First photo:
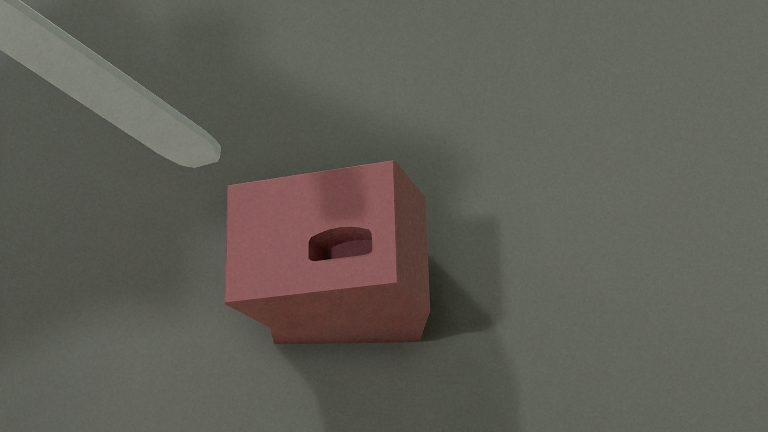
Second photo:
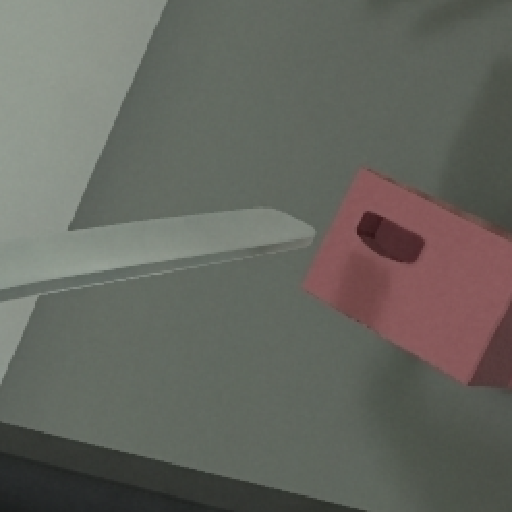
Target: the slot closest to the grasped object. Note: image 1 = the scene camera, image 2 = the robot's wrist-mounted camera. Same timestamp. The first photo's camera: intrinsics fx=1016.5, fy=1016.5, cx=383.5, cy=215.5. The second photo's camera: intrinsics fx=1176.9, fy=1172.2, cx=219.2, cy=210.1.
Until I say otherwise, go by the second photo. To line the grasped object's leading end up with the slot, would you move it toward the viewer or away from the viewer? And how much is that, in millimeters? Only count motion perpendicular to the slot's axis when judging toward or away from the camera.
6.6 mm away

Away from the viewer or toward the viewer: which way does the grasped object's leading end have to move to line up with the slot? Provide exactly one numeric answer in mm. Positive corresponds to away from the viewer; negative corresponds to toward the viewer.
6.6

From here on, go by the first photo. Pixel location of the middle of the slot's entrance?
(339, 242)

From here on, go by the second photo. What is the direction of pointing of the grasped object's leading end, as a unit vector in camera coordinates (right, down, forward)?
[0.40, -0.04, 0.91]

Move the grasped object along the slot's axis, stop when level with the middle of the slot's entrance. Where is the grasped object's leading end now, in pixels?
(412, 257)

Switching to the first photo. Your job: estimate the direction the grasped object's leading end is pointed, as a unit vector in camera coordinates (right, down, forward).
[0.49, 0.38, 0.78]

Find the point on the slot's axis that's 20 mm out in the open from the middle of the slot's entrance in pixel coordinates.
(308, 216)

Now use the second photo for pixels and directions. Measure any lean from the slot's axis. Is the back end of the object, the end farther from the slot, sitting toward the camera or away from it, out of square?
Toward the camera

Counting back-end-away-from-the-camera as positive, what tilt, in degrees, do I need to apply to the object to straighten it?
10 degrees

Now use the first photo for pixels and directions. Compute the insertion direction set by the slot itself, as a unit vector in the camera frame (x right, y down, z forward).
[0.31, 0.31, 0.90]

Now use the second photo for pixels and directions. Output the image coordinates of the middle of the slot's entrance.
(388, 239)

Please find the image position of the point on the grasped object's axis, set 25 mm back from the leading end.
(239, 232)

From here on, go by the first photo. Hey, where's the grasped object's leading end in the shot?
(206, 159)

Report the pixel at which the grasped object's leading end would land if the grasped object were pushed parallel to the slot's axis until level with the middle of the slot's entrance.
(312, 242)

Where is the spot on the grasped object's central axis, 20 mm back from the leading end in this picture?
(135, 111)

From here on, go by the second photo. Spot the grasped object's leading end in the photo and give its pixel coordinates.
(294, 224)

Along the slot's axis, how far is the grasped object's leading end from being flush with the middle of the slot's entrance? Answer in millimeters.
54.8 mm
